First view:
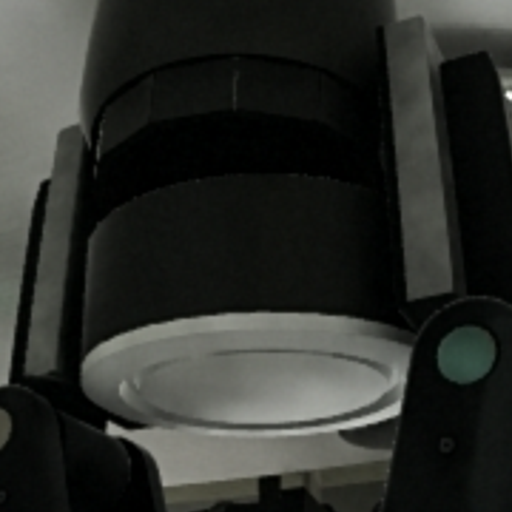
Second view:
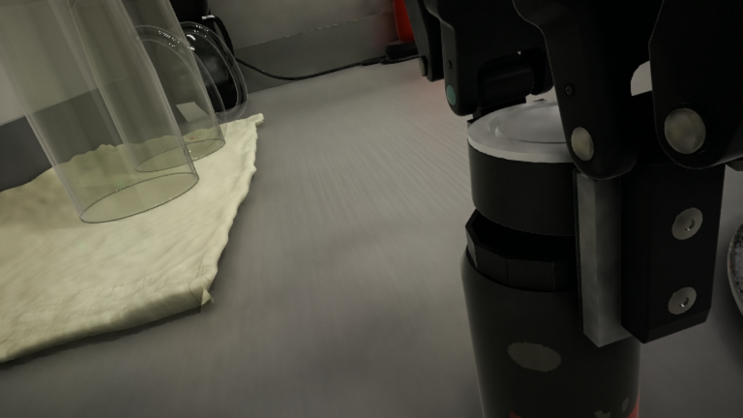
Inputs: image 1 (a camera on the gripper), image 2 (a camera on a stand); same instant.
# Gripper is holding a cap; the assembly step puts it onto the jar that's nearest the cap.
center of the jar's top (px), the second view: (543, 219)
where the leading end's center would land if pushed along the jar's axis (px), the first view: (261, 220)
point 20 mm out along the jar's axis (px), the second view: (538, 137)
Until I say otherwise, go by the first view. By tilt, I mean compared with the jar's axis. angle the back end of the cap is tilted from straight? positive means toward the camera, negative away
-2.7°
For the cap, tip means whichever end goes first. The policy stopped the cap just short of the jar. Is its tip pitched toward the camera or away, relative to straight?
Its tip is pitched toward the camera.
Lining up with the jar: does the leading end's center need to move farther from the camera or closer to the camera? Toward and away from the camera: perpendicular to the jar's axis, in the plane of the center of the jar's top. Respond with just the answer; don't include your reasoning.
closer
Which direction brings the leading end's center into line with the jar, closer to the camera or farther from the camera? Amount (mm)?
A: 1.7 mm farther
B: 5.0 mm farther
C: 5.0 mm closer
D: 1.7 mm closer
C
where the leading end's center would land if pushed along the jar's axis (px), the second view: (565, 212)
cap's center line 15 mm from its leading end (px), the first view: (263, 379)
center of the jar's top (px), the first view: (240, 199)
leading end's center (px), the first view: (261, 259)
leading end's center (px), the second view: (564, 192)
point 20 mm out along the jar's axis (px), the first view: (237, 358)
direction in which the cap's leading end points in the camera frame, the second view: [0.16, 0.90, 0.41]
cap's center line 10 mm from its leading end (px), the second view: (565, 150)
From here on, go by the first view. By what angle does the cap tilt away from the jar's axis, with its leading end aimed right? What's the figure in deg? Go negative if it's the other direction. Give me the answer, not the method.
-1.3
